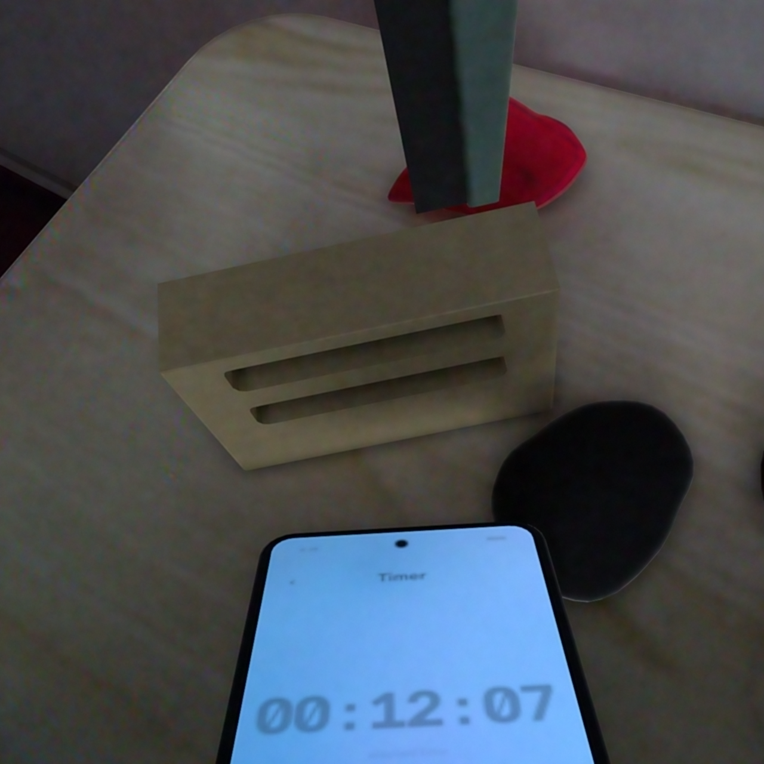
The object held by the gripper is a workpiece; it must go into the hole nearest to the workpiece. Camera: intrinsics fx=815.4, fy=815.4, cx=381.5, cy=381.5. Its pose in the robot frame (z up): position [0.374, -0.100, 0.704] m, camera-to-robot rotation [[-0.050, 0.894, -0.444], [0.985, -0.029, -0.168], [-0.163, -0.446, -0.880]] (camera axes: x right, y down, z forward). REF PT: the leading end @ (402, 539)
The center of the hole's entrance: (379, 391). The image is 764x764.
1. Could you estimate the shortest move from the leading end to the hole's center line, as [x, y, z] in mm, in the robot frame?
[-0.1, 0.3, 0.5]

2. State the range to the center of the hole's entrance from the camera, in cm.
24.2 cm

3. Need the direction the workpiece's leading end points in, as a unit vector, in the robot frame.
[-0.79, -0.14, -0.59]

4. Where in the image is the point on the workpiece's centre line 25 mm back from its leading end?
(404, 603)

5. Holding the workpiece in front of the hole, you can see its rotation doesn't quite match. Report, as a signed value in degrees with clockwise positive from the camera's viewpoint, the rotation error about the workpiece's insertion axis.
+8 degrees

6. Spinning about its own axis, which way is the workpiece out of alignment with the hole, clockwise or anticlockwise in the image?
It's out clockwise.

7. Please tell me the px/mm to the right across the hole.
3.4

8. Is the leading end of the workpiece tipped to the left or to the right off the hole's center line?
right

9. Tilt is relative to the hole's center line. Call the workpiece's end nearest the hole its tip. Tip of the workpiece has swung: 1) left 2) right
2

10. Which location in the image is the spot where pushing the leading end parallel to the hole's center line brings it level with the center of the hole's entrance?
(378, 392)

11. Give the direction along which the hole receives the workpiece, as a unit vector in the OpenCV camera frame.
[-0.14, -0.87, 0.47]

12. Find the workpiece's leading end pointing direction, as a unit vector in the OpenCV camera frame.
[0.00, -0.44, 0.90]

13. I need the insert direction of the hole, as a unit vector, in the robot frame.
[-0.98, -0.20, 0.00]

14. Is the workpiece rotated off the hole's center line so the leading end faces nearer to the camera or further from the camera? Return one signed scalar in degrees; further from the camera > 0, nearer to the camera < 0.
+36

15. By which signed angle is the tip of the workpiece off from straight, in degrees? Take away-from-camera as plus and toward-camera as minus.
+36°

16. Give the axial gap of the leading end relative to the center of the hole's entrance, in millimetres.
45.4
